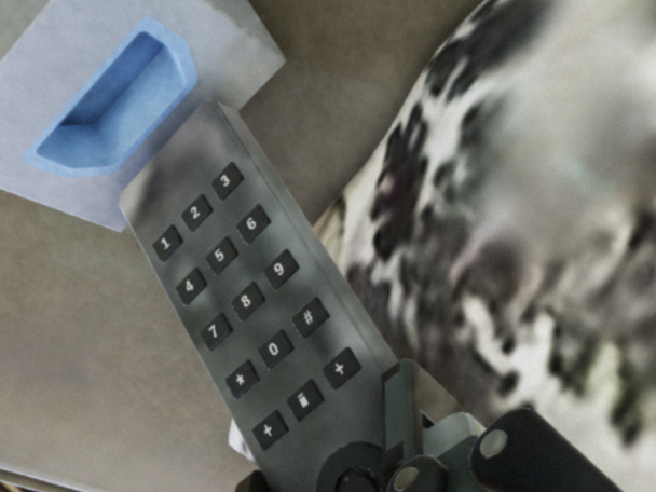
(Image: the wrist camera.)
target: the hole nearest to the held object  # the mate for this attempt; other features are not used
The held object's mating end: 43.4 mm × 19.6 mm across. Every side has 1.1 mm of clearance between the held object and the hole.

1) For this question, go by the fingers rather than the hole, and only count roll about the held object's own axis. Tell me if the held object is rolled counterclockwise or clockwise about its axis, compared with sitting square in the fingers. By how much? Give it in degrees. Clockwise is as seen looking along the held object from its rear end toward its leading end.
counterclockwise, 1 degree
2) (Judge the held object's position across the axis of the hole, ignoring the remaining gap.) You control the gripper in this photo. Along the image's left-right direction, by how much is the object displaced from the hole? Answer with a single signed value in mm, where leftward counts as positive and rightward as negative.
-10.5 mm
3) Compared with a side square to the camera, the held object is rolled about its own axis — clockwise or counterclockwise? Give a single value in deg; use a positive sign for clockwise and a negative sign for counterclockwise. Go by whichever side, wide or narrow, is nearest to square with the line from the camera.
-27
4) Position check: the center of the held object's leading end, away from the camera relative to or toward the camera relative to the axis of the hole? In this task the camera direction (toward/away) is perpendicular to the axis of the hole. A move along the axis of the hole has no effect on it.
away
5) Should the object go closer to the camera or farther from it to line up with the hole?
Closer
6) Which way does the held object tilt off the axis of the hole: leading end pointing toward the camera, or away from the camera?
toward
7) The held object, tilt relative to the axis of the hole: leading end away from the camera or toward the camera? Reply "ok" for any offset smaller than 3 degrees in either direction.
toward
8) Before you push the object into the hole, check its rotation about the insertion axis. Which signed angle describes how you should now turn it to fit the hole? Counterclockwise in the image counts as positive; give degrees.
-2°
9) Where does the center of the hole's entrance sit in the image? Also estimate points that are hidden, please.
(119, 110)
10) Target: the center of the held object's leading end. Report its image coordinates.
(184, 158)
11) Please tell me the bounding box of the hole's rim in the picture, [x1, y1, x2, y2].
[37, 31, 185, 167]
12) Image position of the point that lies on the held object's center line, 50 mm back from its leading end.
(264, 289)
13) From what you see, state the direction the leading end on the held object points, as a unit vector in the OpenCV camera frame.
[-0.52, -0.77, 0.36]
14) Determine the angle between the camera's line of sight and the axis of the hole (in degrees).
42 degrees
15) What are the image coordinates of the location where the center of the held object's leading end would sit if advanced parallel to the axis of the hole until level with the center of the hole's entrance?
(177, 144)
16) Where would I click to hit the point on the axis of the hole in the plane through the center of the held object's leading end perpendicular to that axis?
(125, 125)
